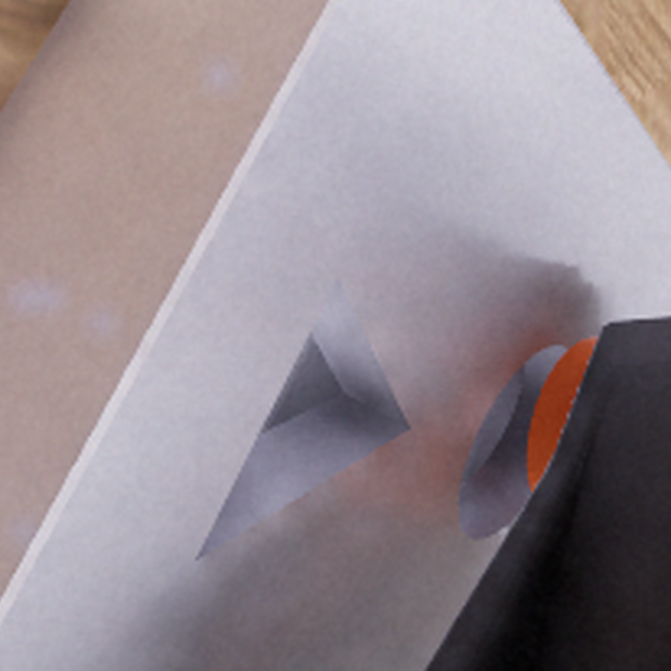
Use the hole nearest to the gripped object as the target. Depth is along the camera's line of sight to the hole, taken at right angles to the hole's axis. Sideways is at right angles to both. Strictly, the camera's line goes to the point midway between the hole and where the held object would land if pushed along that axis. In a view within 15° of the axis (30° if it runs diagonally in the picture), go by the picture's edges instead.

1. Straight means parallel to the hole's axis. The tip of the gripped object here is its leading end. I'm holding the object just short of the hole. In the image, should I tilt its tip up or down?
Up

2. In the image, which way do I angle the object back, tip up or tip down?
Tip up

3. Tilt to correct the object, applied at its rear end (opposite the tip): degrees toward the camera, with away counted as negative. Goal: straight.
-11.5°

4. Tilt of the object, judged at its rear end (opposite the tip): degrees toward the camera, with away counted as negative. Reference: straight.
11.5°

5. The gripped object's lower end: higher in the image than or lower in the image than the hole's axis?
Higher

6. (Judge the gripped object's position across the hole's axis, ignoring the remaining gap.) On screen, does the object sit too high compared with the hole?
Yes

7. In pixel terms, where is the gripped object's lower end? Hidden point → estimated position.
[581, 425]

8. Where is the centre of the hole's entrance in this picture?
[523, 440]

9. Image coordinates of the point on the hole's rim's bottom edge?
[475, 539]

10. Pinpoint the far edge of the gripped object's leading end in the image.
[619, 444]

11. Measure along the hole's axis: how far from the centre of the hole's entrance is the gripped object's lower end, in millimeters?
7.8 mm

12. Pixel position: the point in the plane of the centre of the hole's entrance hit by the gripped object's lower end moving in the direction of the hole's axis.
[539, 405]

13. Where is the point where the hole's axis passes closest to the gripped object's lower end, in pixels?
[565, 462]
